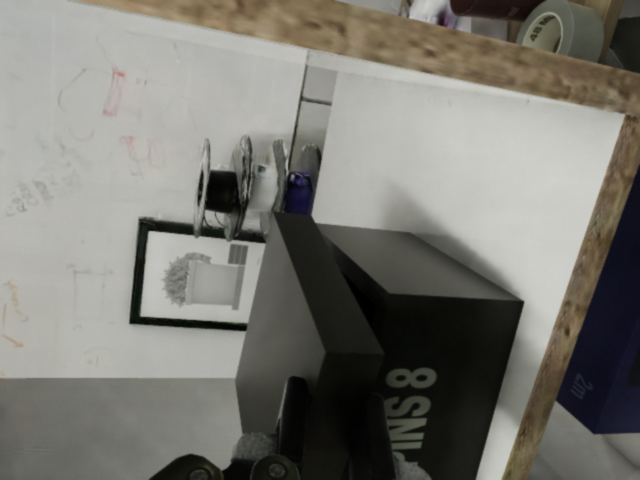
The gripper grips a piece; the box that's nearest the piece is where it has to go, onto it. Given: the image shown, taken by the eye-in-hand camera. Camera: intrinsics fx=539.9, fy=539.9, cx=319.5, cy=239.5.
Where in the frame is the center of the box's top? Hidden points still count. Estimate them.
(322, 355)
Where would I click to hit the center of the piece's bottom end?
(311, 372)
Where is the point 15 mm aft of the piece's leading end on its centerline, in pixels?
(276, 371)
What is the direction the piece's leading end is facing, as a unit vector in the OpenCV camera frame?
[0.94, 0.10, 0.32]
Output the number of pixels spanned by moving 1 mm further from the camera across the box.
0.7
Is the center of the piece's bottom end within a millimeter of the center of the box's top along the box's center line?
no
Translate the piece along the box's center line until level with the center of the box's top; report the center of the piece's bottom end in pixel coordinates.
(333, 372)
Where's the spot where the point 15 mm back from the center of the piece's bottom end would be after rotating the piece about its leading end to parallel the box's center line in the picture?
(276, 372)
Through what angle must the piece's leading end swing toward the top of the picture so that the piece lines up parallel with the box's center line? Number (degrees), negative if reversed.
1
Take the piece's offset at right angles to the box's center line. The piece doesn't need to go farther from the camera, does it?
Yes, it does.
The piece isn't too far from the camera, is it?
No, it isn't.
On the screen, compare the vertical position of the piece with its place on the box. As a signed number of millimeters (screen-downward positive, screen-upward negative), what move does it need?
-7 mm
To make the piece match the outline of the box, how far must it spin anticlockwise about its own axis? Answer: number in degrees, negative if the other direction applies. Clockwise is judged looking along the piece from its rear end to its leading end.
12
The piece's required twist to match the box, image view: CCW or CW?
CCW
